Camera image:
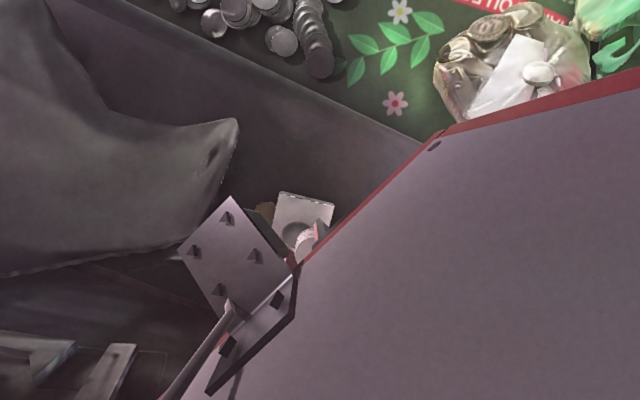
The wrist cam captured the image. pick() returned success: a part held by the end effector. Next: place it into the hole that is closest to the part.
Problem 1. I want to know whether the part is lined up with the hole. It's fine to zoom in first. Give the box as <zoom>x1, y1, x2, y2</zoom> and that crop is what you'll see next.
<zoom>250, 180, 370, 300</zoom>
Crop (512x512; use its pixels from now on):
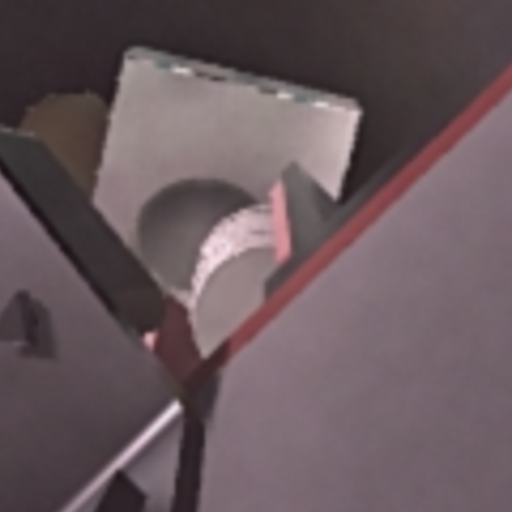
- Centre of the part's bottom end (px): [266, 273]
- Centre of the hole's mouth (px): [201, 247]
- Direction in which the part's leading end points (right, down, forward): [-0.04, -0.14, 0.99]
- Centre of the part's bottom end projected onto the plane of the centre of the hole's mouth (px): [266, 260]
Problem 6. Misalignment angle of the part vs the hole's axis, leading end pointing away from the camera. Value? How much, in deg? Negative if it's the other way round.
-0.3
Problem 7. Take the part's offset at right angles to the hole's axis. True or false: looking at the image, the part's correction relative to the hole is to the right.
False
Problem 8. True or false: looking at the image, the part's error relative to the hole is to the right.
True
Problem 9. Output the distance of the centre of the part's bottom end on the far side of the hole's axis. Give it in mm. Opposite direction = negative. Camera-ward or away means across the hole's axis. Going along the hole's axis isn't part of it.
1
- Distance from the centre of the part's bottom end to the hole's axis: 13 mm
